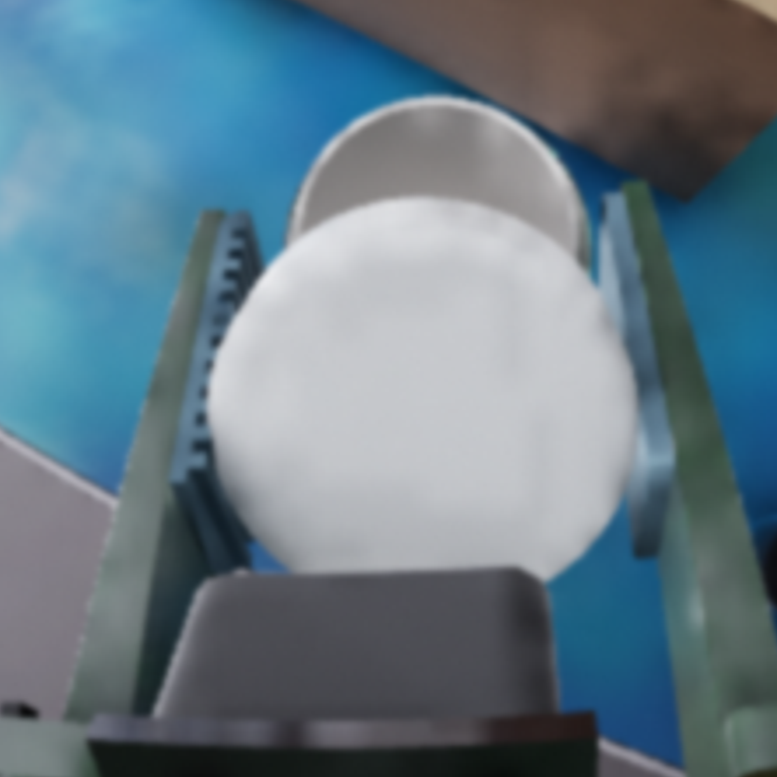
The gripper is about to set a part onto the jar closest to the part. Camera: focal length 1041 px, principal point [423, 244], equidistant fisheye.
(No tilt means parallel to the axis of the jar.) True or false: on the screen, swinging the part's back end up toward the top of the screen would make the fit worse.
False
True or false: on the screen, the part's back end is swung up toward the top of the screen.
False
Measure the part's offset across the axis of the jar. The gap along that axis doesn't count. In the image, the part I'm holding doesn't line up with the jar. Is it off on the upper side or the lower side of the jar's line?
lower
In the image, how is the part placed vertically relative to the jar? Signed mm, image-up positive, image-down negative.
-23.9 mm
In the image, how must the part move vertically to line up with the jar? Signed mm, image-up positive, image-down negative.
+23.9 mm
